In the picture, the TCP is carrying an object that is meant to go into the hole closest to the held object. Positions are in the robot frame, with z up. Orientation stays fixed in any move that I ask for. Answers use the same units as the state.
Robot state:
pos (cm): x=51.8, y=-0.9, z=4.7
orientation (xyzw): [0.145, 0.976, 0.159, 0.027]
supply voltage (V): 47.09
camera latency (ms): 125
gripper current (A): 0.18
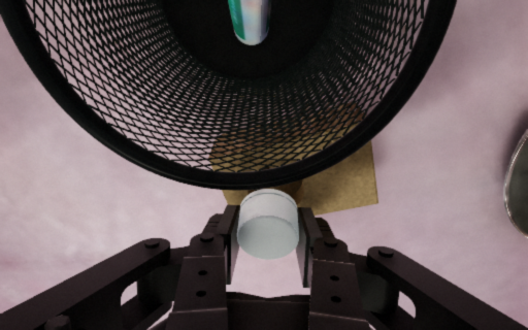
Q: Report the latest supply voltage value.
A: 47.09 V

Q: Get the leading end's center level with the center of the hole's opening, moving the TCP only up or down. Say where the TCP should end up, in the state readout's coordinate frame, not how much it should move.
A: x=51.8, y=-0.9, z=3.6
